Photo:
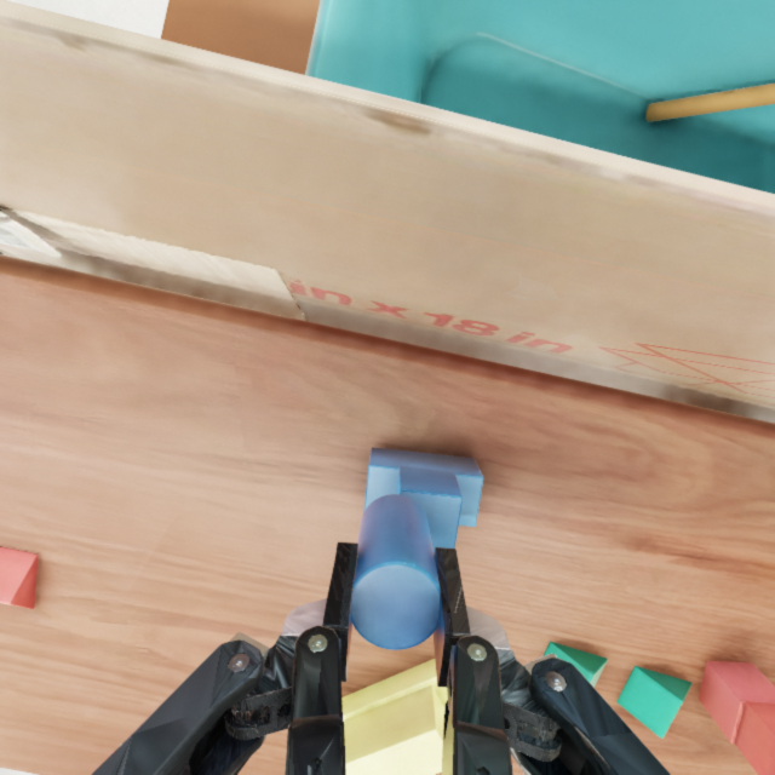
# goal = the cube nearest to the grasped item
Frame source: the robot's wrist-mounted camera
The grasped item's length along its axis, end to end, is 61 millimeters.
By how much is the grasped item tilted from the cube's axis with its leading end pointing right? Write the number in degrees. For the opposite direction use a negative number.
-1
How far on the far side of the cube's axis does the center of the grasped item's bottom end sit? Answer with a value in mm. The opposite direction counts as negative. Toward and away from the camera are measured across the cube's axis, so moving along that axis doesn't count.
-3
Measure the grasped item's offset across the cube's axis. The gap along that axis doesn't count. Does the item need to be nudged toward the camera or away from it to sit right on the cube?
Away from it
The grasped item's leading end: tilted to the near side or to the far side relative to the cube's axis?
Far side
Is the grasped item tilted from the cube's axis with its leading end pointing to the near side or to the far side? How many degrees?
Far side, 5°
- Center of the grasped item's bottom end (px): (394, 525)
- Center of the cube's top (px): (427, 523)
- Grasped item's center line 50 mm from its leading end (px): (395, 588)
